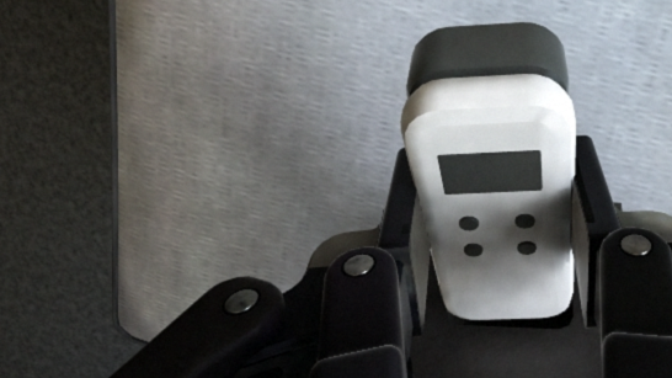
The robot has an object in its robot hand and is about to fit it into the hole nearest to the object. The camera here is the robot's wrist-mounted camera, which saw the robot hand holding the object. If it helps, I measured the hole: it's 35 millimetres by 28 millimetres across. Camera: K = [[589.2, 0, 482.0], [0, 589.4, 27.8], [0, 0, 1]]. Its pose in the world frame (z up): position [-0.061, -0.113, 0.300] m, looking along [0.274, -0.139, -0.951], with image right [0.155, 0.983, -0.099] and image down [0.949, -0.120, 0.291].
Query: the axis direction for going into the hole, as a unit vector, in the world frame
[0.96, -0.09, -0.25]
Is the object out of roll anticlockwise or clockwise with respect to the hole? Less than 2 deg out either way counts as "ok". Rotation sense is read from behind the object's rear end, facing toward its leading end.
anticlockwise
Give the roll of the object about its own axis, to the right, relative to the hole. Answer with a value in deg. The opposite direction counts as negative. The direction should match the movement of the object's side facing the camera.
4
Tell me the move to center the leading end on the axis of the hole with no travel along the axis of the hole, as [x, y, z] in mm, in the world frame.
[-0.7, 0.4, -3.0]
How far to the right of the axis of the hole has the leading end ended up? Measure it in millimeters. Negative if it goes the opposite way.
-0.7
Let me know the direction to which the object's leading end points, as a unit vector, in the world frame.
[0.93, -0.09, -0.35]
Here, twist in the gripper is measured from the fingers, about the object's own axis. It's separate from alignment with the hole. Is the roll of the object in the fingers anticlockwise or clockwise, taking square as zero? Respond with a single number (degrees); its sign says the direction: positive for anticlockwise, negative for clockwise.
-3
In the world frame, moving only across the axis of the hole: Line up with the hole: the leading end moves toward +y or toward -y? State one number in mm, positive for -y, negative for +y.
-0.4
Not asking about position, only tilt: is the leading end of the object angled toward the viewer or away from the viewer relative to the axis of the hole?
away
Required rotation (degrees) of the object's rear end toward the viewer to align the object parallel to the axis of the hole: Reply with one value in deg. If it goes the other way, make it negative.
-6
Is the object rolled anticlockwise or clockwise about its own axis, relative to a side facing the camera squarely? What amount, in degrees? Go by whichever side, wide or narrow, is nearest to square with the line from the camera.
5 deg clockwise
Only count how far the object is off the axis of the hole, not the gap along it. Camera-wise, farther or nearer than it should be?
Nearer
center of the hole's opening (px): [511, 281]
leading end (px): [508, 276]
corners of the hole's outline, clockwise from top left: [458, 239], [571, 242], [574, 329], [444, 324]
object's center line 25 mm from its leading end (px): [502, 223]
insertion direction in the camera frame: [0.09, 0.85, 0.51]
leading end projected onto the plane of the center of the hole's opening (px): [509, 290]
